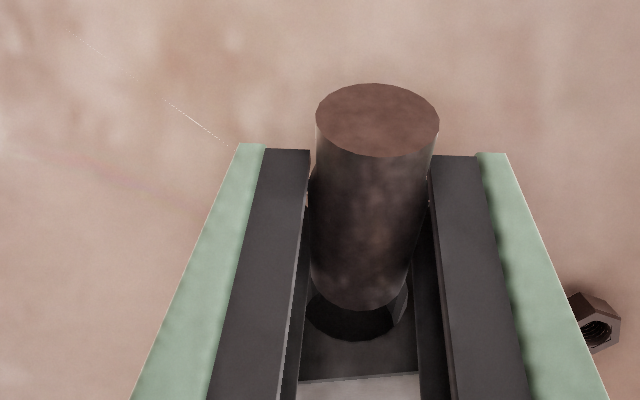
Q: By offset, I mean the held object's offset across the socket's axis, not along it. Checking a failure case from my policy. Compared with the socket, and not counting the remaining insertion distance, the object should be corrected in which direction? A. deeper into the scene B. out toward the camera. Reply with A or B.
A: B
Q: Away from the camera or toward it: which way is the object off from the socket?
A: away
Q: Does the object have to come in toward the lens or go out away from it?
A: in
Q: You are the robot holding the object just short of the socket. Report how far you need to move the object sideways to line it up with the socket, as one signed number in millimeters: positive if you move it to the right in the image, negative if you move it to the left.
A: -0.6 mm
